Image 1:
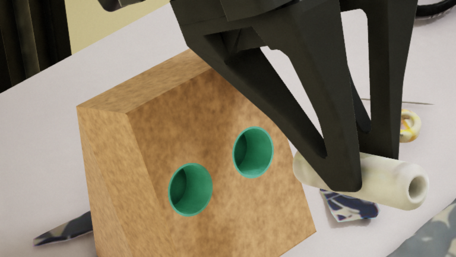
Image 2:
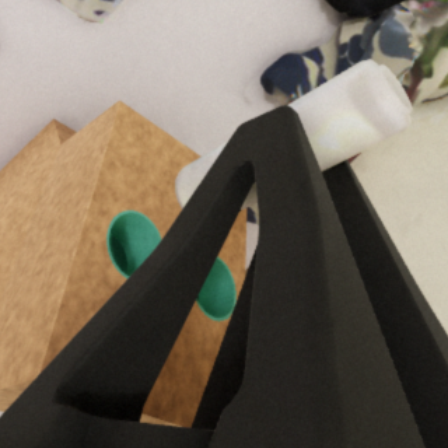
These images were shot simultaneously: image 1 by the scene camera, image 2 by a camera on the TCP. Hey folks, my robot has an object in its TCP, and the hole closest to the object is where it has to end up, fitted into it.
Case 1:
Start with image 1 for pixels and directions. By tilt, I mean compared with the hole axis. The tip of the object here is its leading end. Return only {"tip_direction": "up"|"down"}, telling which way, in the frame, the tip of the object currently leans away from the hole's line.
{"tip_direction": "up"}
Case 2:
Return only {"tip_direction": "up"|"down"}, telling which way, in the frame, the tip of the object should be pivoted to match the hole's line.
{"tip_direction": "down"}
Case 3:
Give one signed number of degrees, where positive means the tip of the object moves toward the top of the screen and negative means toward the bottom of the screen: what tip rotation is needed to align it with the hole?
-2.1
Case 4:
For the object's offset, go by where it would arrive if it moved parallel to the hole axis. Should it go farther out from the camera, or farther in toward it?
Farther in toward the camera, 5 mm.
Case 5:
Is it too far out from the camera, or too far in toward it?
Too far out from the camera, 5 mm.
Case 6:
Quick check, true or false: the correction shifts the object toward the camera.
True
